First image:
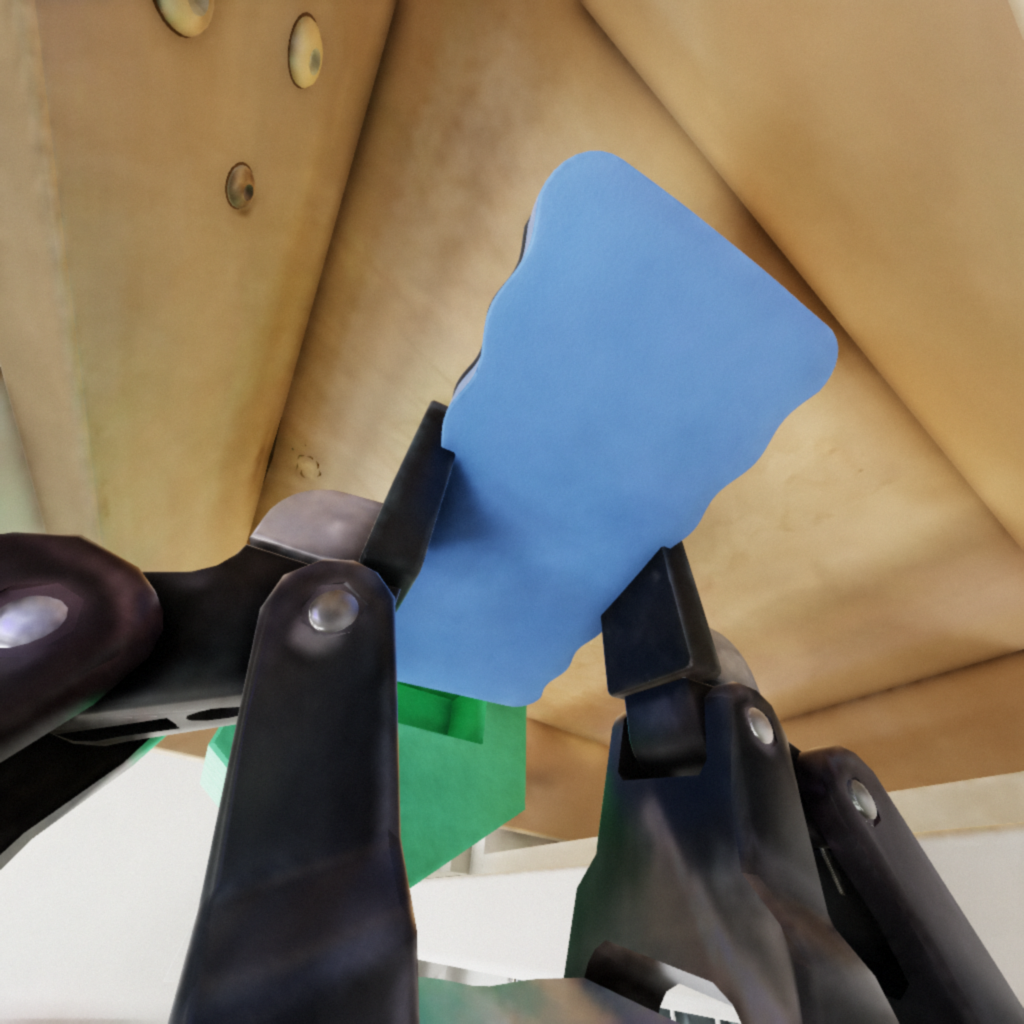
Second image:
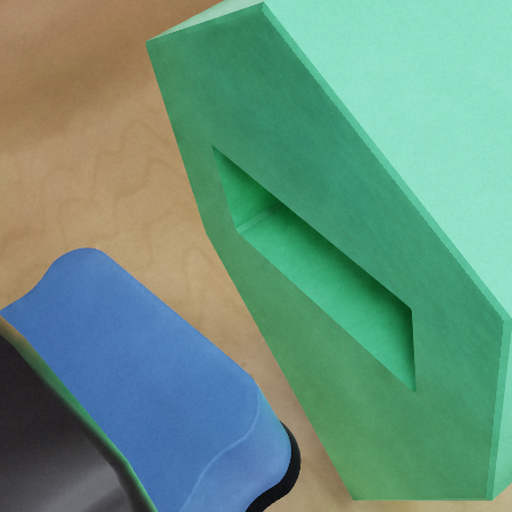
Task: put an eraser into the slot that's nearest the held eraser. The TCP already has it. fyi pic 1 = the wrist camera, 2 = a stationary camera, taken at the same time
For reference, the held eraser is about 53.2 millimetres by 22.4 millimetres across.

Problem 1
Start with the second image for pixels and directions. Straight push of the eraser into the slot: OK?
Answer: Not yet. Swing the eraser's back end 11° up in the image and 5° closer to the camera, pivoting on its leading end. Then guide it straight in.
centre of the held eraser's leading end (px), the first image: (446, 656)
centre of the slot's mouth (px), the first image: (414, 685)
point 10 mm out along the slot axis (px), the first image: (427, 673)
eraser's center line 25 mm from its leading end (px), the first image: (481, 599)
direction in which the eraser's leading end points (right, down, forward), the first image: [-0.45, 0.77, 0.44]
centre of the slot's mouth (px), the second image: (308, 263)
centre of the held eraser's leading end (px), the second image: (198, 338)
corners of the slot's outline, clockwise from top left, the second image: (210, 143), (412, 309), (416, 394), (235, 230)
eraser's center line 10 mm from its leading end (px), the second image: (156, 382)
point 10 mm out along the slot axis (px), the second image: (264, 293)
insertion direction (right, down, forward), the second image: [0.78, -0.54, 0.33]
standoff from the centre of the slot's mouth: 24.0 mm
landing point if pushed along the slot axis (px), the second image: (309, 262)
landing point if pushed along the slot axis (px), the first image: (414, 685)
